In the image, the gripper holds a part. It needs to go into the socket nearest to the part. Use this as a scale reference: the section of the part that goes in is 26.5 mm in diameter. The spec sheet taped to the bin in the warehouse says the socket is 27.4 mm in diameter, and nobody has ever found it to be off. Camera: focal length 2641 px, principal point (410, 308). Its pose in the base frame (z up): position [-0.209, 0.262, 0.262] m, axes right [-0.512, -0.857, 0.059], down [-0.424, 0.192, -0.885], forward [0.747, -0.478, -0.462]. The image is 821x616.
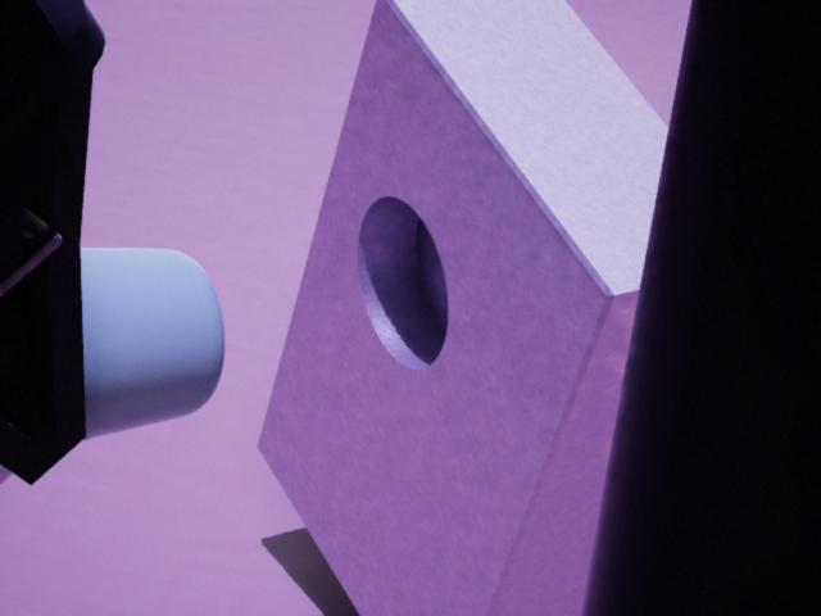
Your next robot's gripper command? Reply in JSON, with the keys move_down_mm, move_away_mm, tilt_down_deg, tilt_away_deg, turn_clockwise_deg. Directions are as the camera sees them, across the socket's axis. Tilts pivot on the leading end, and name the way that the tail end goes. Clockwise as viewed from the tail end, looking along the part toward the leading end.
{"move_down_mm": -0.1, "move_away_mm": 0.3, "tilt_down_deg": 5, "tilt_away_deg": 8, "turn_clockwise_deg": 0}
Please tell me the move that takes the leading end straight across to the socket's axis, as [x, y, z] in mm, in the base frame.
[0.3, 0.0, -0.1]
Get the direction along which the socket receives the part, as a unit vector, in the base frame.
[0.00, -1.00, 0.00]
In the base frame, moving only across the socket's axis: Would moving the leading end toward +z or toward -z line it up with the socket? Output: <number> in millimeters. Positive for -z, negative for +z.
0.1
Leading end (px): (185, 331)
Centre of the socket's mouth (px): (401, 283)
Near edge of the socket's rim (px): (444, 274)
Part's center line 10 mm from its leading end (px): (126, 337)
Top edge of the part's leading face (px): (174, 250)
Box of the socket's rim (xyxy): [358, 196, 447, 369]
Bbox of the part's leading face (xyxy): [142, 249, 229, 412]
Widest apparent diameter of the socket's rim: 176 px
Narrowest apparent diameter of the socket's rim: 84 px
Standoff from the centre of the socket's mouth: 37.7 mm
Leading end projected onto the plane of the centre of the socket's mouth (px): (402, 283)
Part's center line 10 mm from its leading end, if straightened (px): (124, 344)
